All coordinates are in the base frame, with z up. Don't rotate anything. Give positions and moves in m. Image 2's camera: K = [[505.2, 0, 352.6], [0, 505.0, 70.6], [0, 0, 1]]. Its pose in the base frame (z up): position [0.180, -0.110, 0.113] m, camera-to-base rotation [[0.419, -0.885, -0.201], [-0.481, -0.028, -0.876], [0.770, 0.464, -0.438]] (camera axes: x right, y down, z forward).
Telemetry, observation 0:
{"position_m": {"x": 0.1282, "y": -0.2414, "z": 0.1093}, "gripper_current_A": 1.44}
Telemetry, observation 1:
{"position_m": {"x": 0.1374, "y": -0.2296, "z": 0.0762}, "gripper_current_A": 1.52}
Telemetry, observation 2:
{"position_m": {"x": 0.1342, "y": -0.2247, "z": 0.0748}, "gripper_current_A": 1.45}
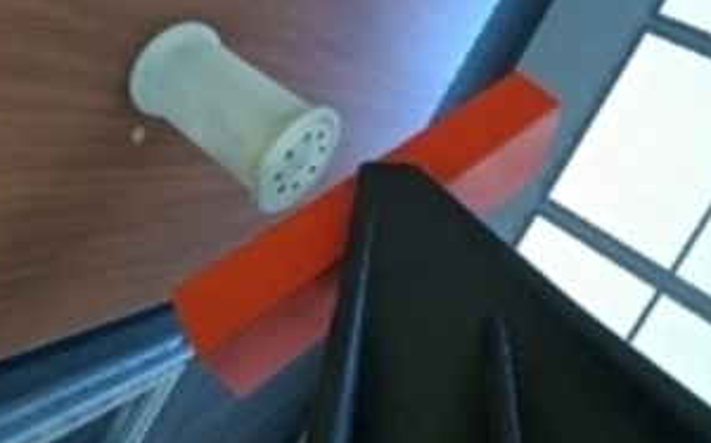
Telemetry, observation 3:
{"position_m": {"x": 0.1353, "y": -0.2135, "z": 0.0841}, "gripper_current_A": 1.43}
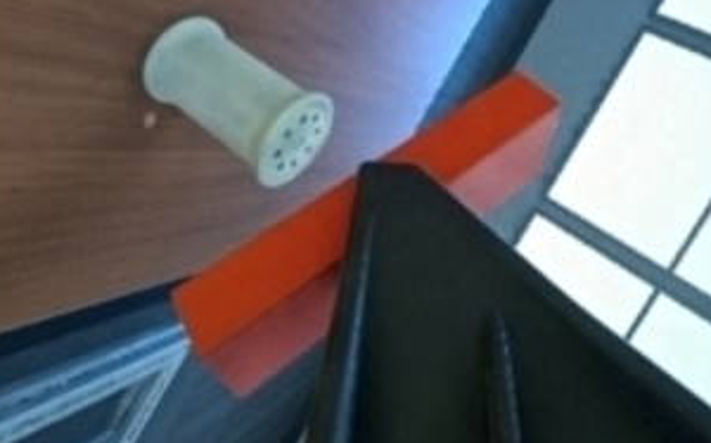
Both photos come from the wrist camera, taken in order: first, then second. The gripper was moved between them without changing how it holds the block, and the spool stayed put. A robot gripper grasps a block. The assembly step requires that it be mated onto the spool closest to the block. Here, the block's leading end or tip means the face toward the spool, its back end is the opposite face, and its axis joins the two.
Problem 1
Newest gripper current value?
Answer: 1.43 A

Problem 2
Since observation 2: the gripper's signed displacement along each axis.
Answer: {"x": 0.0011, "y": 0.0112, "z": 0.0093}

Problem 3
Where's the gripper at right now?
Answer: {"x": 0.1353, "y": -0.2135, "z": 0.0841}

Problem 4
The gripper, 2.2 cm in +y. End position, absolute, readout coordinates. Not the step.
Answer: {"x": 0.1353, "y": -0.1915, "z": 0.0841}
